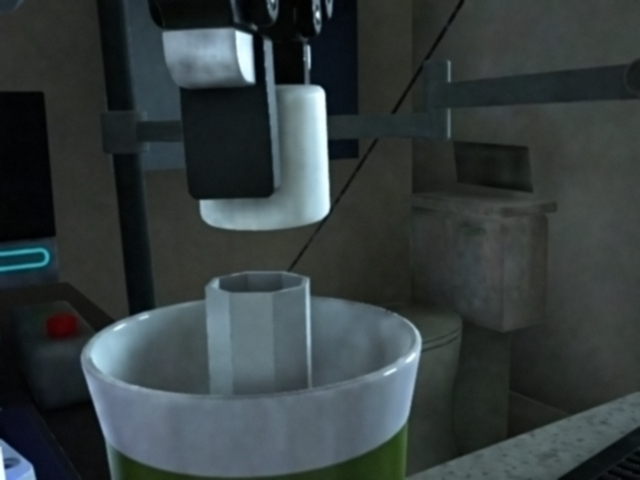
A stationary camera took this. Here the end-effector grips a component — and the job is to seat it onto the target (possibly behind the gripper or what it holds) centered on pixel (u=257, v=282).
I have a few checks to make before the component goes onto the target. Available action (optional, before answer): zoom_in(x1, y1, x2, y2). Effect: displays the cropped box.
zoom_in(140, 130, 350, 340)
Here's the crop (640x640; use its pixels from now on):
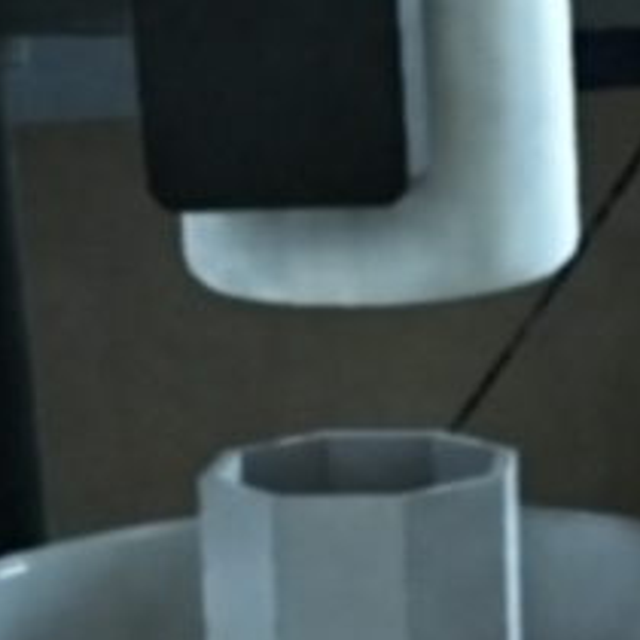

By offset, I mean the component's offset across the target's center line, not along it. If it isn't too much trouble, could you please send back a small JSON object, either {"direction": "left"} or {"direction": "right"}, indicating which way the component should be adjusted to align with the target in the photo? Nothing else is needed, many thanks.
{"direction": "left"}

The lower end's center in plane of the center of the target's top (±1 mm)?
no
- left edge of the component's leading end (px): (188, 276)

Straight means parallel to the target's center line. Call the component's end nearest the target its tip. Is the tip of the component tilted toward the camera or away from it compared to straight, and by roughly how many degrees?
Away from the camera, 4°

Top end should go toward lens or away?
away
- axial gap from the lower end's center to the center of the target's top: 17.8 mm
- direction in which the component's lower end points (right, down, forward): [0.03, 0.97, 0.24]
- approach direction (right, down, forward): [0.02, 0.99, 0.17]
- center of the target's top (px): (359, 463)
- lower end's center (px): (383, 266)

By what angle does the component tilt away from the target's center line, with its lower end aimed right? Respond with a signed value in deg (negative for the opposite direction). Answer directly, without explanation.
1
